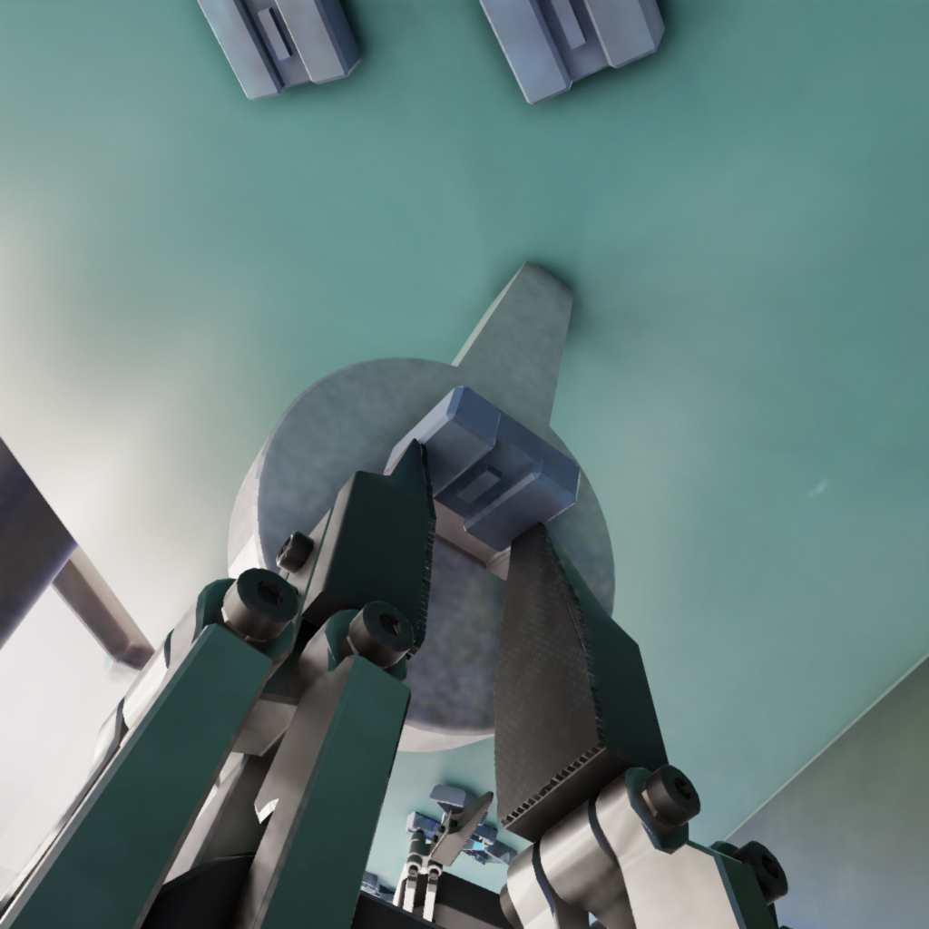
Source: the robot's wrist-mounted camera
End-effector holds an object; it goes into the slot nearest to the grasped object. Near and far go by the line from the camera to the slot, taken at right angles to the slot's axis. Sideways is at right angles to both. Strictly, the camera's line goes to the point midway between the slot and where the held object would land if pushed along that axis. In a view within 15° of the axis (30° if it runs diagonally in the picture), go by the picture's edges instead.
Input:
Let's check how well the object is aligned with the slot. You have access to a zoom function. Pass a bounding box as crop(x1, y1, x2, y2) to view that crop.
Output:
crop(320, 340, 610, 630)
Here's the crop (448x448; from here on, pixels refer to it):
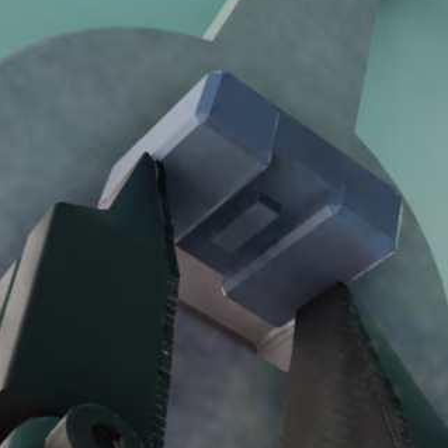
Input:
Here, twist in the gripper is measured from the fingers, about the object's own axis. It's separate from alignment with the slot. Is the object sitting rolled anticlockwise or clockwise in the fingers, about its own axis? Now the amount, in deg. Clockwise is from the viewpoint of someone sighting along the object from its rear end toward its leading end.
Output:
0.6° anticlockwise
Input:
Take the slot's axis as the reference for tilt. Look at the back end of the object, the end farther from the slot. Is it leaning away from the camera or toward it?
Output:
Away
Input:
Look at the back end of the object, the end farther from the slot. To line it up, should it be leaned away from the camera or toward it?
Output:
Toward it
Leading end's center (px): (196, 249)
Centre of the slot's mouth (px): (207, 287)
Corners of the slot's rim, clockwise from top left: (123, 198), (312, 311), (292, 375), (93, 260)
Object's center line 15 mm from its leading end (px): (264, 193)
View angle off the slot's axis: 35.9°
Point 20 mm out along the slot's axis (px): (284, 223)
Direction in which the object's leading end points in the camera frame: [-0.57, 0.48, 0.67]
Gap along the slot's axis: 3 mm
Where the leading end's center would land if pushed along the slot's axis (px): (185, 258)
